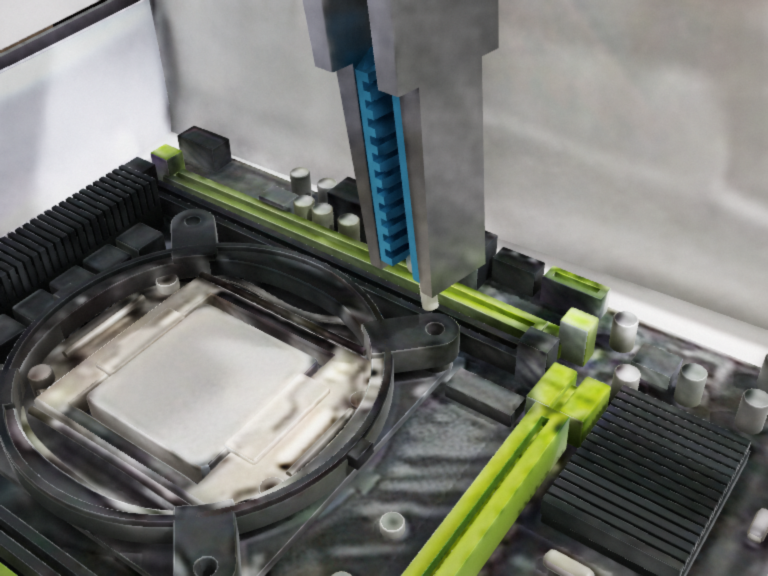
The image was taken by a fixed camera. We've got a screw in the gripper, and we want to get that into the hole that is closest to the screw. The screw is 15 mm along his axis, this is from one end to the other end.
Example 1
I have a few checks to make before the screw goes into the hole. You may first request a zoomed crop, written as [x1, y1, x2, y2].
[370, 240, 470, 340]
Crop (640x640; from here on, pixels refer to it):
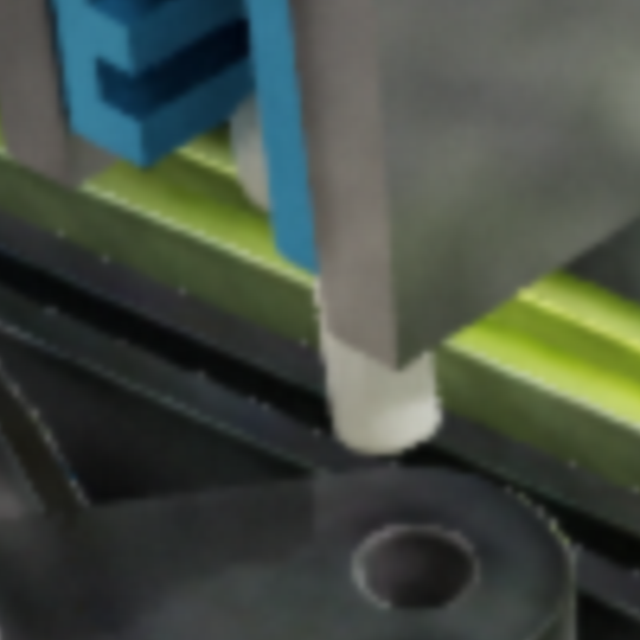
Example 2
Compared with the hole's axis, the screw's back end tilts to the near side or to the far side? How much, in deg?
Far side, 3 degrees
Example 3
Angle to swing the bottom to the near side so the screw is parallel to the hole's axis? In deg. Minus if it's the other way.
-3
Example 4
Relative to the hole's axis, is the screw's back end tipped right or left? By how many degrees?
Left, 6 degrees
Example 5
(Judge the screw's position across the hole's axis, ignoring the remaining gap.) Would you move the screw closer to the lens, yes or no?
Yes
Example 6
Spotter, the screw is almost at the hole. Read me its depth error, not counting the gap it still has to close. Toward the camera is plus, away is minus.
-1.1 mm
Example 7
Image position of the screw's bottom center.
(386, 428)
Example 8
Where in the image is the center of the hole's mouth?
(415, 566)
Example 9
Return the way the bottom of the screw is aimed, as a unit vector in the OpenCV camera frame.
[0.13, 0.80, 0.59]
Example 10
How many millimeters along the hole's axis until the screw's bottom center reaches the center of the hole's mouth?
5.8 mm
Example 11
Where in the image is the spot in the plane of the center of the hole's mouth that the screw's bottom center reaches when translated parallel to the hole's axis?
(384, 545)
